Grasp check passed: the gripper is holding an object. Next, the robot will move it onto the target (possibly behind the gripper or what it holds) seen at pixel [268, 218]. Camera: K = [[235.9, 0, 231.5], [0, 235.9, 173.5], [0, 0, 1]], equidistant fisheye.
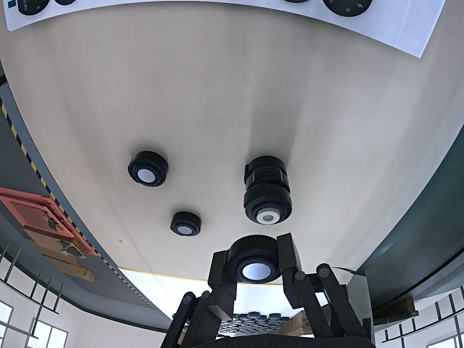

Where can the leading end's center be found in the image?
(255, 254)
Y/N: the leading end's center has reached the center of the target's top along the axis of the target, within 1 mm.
no
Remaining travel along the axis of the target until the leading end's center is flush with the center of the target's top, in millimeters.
27.2 mm
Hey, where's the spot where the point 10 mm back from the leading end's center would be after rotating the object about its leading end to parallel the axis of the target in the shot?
(254, 271)
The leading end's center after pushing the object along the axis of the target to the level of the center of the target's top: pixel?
(255, 213)
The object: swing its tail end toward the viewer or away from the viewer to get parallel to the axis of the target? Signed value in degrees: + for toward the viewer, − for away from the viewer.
-15
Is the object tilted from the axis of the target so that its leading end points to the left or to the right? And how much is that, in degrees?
left, 1 deg
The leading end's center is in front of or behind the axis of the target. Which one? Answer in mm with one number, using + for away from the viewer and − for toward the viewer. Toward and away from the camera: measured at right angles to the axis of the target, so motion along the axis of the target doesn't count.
-5.8
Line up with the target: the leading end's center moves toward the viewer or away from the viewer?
away
